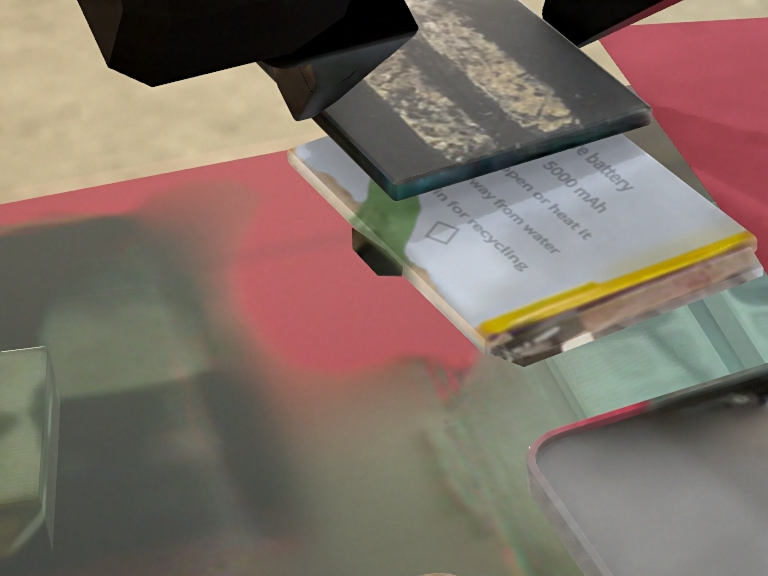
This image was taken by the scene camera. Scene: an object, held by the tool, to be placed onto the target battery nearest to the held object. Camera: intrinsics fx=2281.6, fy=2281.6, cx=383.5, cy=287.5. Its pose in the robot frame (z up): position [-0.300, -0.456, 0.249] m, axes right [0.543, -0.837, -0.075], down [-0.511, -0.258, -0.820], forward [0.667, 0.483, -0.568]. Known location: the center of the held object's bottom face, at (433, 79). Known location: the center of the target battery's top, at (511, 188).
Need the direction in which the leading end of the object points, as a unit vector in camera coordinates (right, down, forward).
[0.00, 0.81, 0.59]
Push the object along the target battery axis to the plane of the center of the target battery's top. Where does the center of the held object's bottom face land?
(435, 105)
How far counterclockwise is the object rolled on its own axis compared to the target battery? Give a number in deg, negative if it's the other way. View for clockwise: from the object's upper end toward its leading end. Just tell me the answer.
0.5
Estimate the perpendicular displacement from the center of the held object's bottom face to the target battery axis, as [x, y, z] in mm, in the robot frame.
[-21.0, -31.0, 0.0]
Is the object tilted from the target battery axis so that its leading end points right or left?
Left
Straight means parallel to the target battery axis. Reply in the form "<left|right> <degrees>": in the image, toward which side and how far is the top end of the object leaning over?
right 4.4
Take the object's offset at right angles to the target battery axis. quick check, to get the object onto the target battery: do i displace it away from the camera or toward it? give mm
toward the camera, 34.5 mm
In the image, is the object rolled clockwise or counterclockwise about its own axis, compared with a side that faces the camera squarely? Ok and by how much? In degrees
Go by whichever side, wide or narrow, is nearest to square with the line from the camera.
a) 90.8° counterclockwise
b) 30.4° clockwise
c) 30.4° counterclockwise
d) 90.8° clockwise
c
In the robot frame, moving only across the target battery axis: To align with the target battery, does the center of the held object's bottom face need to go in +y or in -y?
-y
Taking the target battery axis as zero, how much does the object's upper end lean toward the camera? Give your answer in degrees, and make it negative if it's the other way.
1.4
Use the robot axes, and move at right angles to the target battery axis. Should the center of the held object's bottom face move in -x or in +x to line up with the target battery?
-x
